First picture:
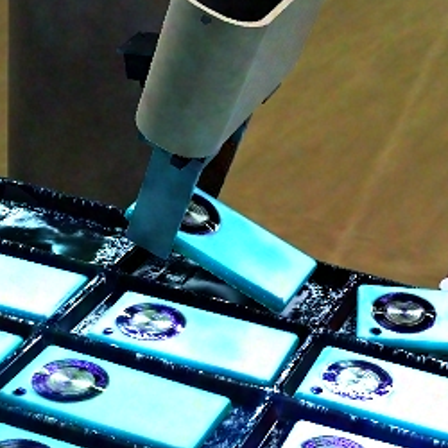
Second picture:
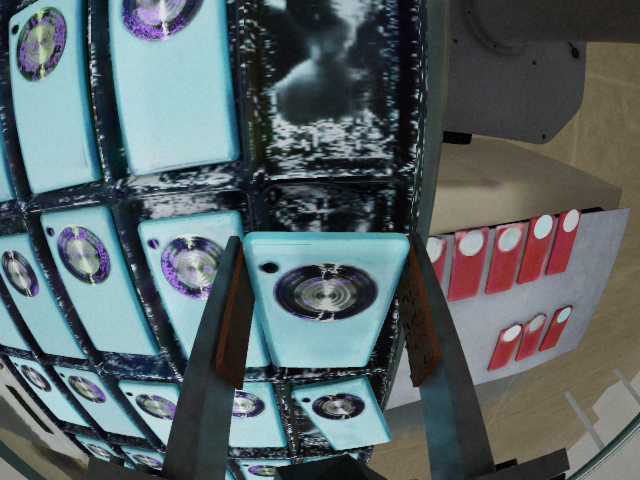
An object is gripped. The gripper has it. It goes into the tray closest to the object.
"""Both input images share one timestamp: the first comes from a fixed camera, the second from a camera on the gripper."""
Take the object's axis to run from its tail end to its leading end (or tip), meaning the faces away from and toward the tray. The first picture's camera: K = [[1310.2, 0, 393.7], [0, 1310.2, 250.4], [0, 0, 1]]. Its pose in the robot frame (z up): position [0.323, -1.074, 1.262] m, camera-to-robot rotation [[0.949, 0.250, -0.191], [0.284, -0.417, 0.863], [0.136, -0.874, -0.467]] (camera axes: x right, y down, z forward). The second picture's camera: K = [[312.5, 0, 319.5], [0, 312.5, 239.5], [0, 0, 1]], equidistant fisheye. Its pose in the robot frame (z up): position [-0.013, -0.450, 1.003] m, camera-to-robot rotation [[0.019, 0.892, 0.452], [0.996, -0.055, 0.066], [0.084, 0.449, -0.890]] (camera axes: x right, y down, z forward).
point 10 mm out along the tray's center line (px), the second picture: (338, 311)
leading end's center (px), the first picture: (221, 244)
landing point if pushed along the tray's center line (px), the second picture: (319, 288)
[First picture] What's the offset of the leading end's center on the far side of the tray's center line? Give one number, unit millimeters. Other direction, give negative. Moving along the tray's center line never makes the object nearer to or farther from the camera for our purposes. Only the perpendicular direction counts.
-5
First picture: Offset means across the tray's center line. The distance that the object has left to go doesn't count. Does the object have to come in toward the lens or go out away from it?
out
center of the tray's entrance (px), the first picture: (236, 271)
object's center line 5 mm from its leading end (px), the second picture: (322, 323)
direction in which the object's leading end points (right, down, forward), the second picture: [-0.01, -0.72, 0.70]
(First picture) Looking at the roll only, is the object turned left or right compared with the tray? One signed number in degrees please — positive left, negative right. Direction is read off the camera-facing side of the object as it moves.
1
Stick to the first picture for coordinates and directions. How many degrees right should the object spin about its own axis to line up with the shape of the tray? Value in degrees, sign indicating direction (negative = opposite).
1
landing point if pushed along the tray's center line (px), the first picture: (218, 274)
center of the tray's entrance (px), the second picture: (335, 299)
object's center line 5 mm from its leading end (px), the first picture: (224, 238)
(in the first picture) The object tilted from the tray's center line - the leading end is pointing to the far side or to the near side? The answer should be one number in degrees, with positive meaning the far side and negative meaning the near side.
11
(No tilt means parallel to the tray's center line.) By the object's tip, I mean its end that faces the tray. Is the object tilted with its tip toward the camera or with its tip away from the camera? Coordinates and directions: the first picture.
It's tilted 11° with its tip away from the camera.
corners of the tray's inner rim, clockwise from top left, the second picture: (256, 185), (410, 180), (385, 368), (281, 378)
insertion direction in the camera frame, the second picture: [-0.08, -0.45, 0.89]
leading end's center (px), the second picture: (322, 314)
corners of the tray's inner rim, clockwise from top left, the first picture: (113, 269), (164, 222), (354, 273), (316, 325)
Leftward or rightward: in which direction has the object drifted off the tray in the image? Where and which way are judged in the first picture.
Leftward
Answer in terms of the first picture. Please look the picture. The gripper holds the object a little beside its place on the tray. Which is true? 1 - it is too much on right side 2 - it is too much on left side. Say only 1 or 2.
2
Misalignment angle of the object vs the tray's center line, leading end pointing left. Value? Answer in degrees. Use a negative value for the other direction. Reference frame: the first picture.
16
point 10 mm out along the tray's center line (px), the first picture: (237, 256)
